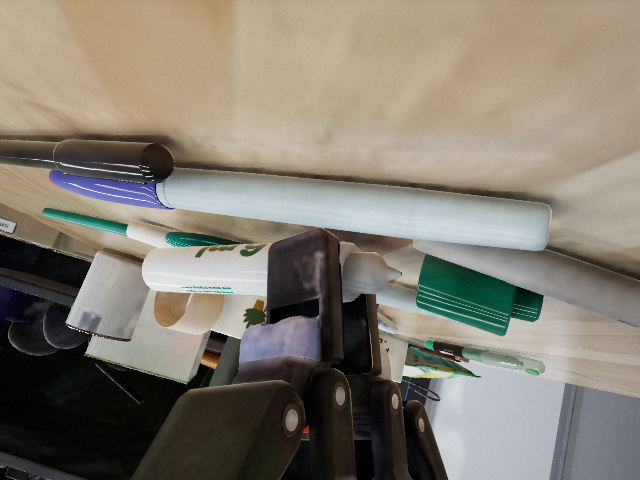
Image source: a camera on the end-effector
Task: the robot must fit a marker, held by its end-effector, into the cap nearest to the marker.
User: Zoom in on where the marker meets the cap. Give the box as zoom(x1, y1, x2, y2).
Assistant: zoom(330, 190, 480, 340)
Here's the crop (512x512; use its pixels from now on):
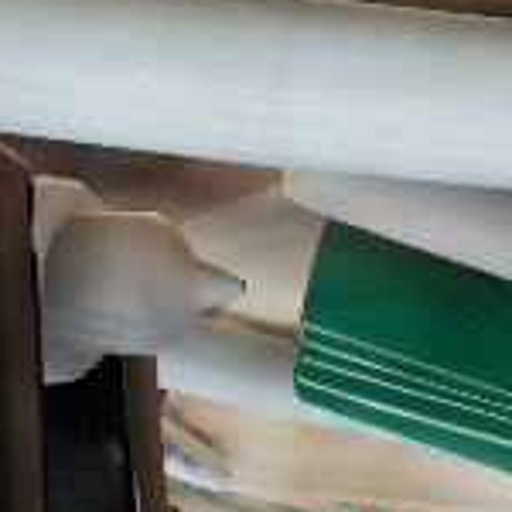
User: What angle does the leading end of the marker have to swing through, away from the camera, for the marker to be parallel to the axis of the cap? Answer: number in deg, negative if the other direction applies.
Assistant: 14
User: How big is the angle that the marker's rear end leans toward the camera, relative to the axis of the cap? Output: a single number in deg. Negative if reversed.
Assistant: -14
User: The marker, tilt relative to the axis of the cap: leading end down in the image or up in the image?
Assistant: up
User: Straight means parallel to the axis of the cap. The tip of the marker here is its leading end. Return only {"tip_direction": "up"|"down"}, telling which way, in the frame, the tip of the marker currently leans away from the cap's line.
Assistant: {"tip_direction": "up"}
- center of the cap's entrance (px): (319, 301)
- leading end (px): (244, 286)
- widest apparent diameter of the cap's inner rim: 180 px
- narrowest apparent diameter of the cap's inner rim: 25 px
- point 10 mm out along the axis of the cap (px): (194, 274)
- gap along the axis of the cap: 6.0 mm
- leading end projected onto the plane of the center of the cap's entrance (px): (319, 302)
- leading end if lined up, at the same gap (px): (243, 285)
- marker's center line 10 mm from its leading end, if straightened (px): (124, 260)
